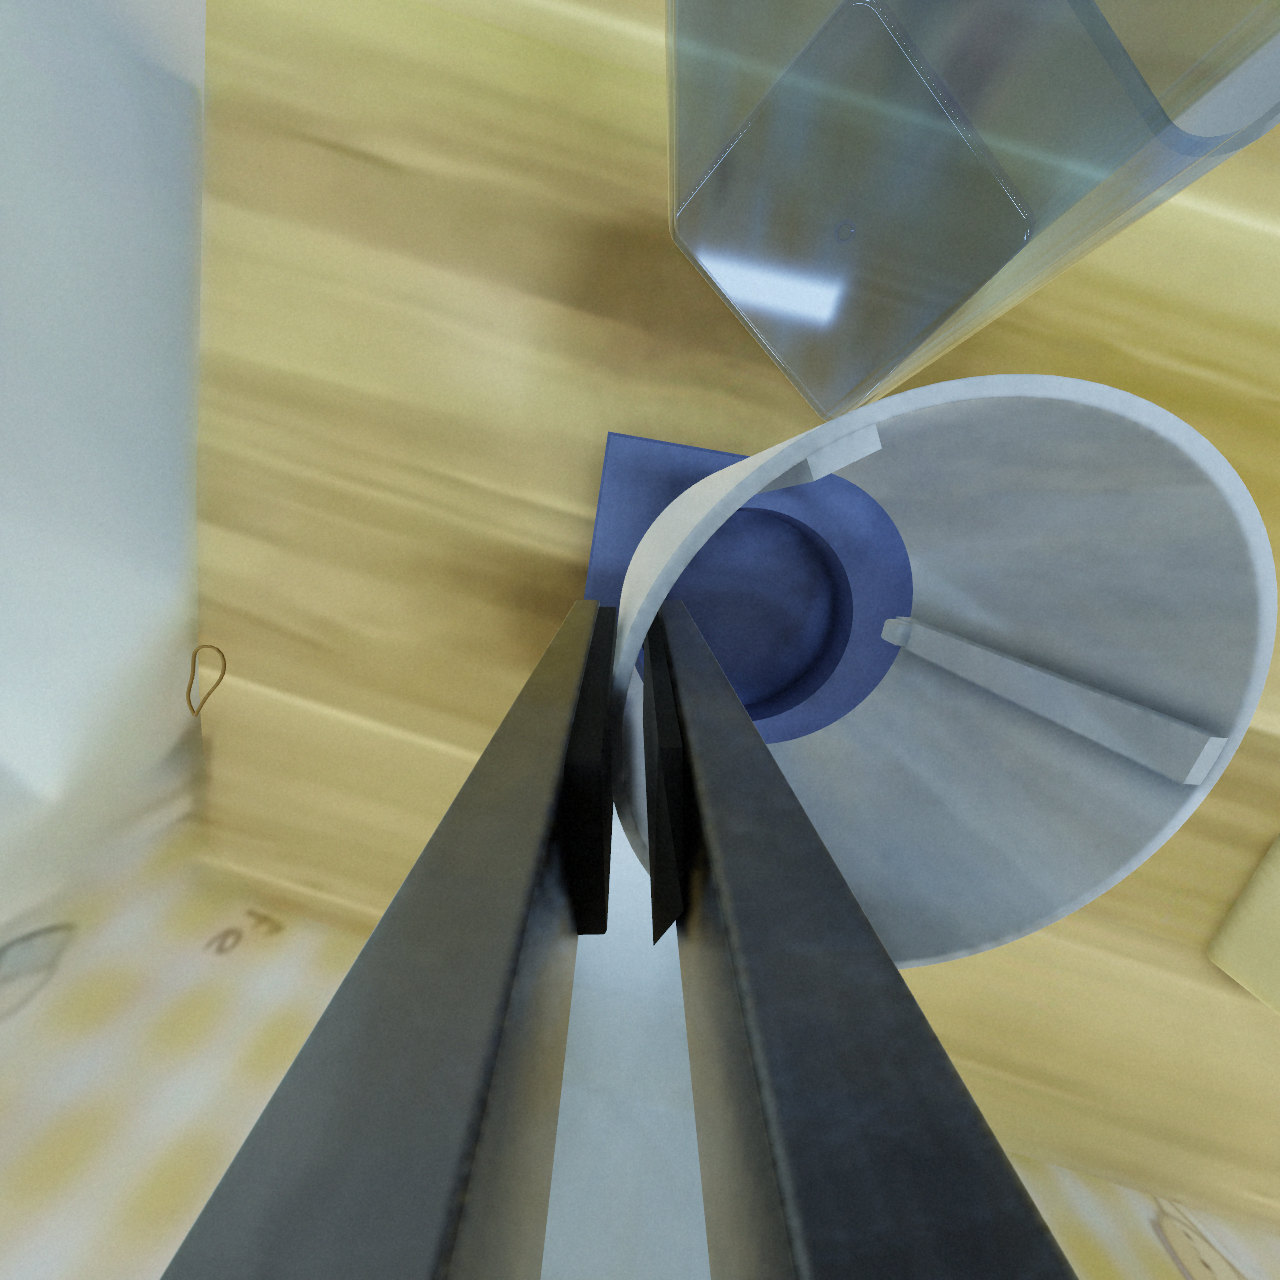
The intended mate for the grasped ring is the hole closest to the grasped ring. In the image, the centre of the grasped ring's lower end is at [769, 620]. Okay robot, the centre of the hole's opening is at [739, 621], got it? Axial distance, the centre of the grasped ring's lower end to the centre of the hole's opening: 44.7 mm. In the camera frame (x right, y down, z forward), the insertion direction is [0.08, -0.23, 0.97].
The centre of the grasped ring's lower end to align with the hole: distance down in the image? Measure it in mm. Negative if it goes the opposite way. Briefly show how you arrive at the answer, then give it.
Leading end at [769, 620], hole at [739, 621]
Gap along the axis ≈ 44.7 mm
Pushed straight in, it lands at [742, 598]
Its miss has a component of 22.9 px up in the image
Scale that way ≈ 2.57 px/mm
Offset = 22.9 / 2.57 = 8.9 mm
Answer: 8.9

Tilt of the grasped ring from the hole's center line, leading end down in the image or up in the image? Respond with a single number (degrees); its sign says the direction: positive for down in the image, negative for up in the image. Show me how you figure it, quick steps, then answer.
Leading end at [769, 620]
50 mm back along its center line: [874, 702]
If it were straight, that would be at [844, 679]
The difference has a component of 23.5 px down in the image
At about 6.11 px/mm, that's 23.5 / 6.11 = 3.8 mm
Its rear end leans asin(3.8 / 50) = 4° that way, so its leading end points up in the image
Answer: -4

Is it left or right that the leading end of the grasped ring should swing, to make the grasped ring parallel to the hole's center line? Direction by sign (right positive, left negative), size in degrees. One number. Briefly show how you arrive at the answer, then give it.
Leading end at [769, 620]
50 mm back along its center line: [874, 702]
If it were straight, that would be at [844, 679]
The difference has a component of 33.9 px right
At about 6.68 px/mm, that's 33.9 / 6.68 = 5.1 mm
Its rear end leans asin(5.1 / 50) = 6° that way, so its leading end points left
Answer: 6

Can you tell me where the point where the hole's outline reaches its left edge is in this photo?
[631, 619]

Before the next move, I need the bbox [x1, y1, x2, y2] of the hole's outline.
[631, 507, 852, 722]

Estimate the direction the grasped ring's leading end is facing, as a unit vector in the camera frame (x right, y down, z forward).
[-0.02, -0.31, 0.95]

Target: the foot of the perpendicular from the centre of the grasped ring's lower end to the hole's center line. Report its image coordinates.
[765, 651]
